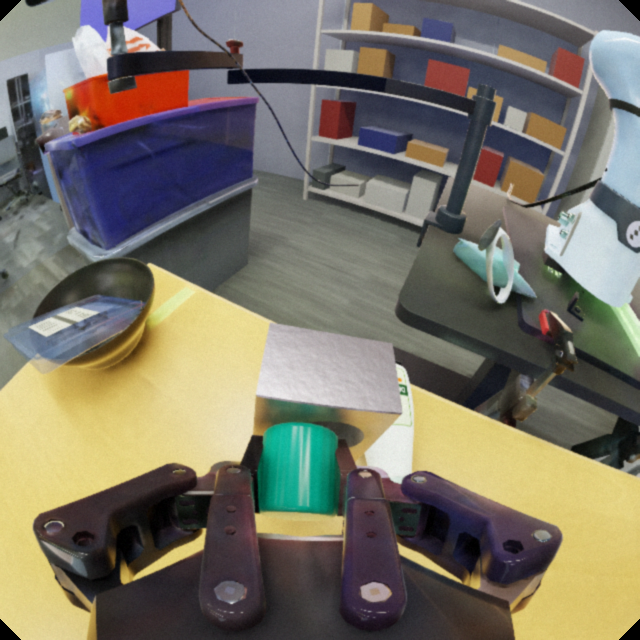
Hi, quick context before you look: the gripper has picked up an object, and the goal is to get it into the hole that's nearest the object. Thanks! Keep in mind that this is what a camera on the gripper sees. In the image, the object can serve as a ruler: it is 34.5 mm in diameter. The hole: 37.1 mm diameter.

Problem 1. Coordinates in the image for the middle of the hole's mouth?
(326, 437)
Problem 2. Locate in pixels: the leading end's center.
(300, 436)
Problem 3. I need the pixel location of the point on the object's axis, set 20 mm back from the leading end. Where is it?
(298, 477)
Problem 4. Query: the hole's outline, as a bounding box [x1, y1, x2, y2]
[288, 421, 364, 450]
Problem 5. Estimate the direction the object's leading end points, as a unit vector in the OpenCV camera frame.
[0.02, -0.71, 0.70]
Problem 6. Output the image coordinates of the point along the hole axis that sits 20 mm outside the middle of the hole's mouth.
(325, 475)
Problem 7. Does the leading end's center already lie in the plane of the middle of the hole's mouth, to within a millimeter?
no
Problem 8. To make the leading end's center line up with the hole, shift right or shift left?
right
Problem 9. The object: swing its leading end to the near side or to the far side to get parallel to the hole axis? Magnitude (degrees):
0 degrees
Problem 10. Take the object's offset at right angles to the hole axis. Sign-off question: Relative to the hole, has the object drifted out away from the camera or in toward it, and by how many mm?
In toward the camera, 7.7 mm
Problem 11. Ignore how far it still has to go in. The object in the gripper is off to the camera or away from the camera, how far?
To the camera, 7.7 mm.
